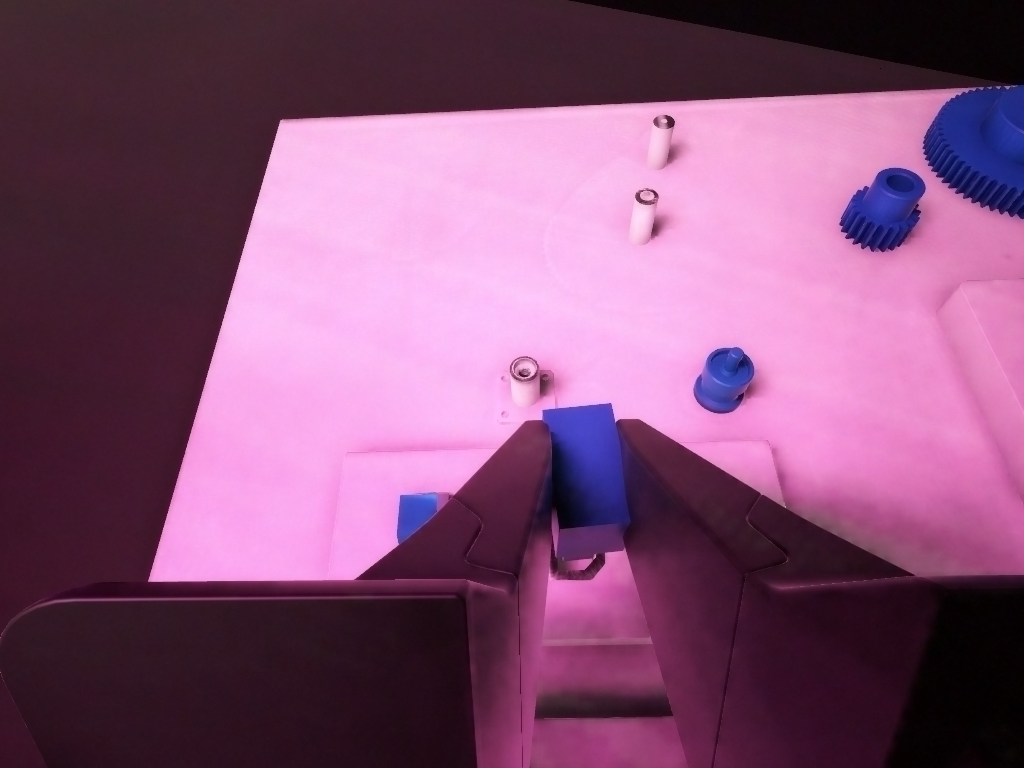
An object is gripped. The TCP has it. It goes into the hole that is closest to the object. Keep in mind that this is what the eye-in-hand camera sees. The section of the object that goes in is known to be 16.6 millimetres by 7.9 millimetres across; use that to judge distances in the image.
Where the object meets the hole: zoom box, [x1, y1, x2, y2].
[450, 420, 720, 690]
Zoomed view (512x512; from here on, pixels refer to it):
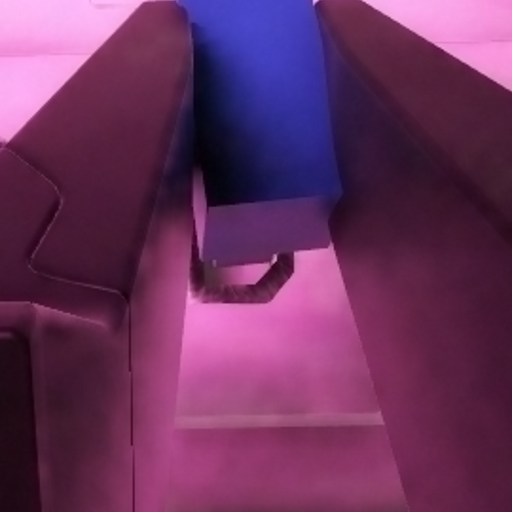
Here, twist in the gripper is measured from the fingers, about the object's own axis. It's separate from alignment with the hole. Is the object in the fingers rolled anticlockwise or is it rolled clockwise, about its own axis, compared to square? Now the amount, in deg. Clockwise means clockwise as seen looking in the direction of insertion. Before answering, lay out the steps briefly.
Across its leading end, its midline runs from (202, 189) to (277, 181)
Square in the fingers, that would run from (202, 185) to (278, 185)
So it's rolled about 6° anticlockwise
Final answer: anticlockwise, 6°
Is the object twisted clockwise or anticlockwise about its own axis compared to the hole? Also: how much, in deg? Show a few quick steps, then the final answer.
Across its leading end, its midline runs from (202, 189) to (277, 181)
Matched to the hole, that would run from (202, 186) to (277, 184)
So it's rolled about 5° anticlockwise
Final answer: anticlockwise, 5°
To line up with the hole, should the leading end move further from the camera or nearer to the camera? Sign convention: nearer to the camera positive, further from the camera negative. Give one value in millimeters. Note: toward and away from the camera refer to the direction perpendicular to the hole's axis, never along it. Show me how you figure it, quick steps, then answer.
Leading end at (240, 185), hole at (237, 215)
Gap along the axis ≈ 33.8 mm
Pushed straight in, it lands at (228, 272)
Its miss has a component of 57.0 px nearer to the camera
Scale that way ≈ 7.52 px/mm
Offset = 57.0 / 7.52 = 7.6 mm
Final answer: -7.6
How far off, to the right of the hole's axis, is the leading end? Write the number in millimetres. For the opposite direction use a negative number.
-0.2
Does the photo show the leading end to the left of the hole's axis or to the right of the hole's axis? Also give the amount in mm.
left, 0.2 mm
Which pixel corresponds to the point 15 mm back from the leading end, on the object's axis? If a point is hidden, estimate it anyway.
(250, 131)
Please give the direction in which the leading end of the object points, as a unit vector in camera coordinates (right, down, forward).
[0.03, 0.52, 0.85]
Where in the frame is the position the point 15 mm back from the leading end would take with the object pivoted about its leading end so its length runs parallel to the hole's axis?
(247, 132)
